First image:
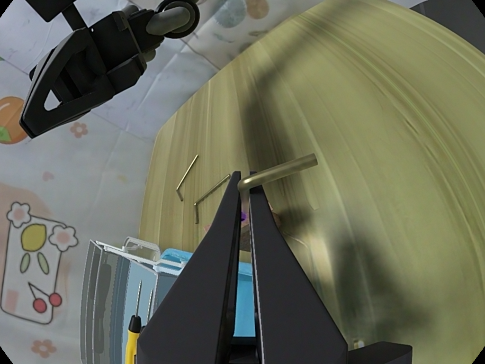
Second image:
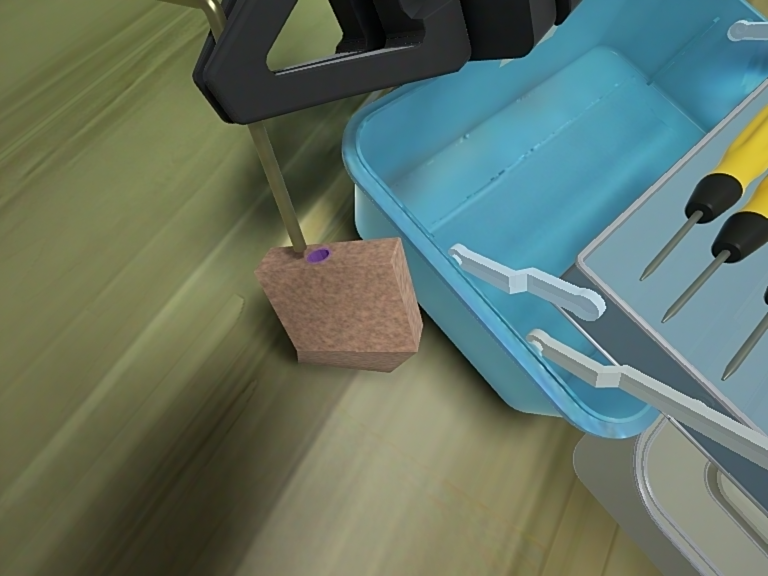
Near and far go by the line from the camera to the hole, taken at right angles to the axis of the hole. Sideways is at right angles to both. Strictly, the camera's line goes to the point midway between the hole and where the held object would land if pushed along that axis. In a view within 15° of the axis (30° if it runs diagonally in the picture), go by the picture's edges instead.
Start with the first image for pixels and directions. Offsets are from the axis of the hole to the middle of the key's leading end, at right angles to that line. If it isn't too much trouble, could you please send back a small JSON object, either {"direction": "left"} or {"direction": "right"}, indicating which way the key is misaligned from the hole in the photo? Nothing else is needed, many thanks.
{"direction": "right"}
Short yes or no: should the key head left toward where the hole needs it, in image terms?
Yes
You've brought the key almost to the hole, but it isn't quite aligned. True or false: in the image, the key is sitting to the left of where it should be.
False
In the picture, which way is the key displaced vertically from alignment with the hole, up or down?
Up
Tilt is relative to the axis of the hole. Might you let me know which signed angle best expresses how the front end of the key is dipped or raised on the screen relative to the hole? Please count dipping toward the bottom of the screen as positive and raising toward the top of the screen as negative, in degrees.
-4°
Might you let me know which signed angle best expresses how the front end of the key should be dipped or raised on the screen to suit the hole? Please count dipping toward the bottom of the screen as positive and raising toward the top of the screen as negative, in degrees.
+4°
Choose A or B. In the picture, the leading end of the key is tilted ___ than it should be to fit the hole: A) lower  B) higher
B
